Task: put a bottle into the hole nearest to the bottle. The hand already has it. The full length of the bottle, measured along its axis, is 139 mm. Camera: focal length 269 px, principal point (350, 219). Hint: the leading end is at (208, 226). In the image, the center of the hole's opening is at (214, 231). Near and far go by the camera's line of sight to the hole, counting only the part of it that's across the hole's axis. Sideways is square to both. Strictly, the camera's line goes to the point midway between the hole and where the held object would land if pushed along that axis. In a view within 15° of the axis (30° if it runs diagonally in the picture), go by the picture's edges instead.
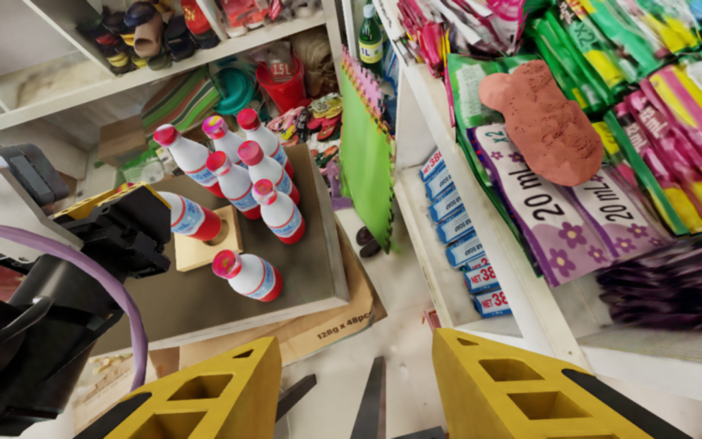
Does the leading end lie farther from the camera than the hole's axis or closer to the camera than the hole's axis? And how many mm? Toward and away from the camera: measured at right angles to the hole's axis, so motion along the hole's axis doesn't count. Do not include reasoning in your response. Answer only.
10 mm farther
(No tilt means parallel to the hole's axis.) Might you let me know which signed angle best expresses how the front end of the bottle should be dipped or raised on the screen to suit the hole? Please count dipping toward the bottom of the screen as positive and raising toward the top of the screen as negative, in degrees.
+4°
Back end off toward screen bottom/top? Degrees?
Toward screen bottom, 4°
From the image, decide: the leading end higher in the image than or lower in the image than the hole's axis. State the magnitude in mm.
2 mm higher
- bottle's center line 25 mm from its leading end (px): (197, 222)
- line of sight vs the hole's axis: 38°
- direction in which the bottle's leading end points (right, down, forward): [0.11, 0.27, 0.96]
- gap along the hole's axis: 4 mm
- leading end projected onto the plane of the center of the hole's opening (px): (210, 227)
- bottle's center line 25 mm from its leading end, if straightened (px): (197, 221)
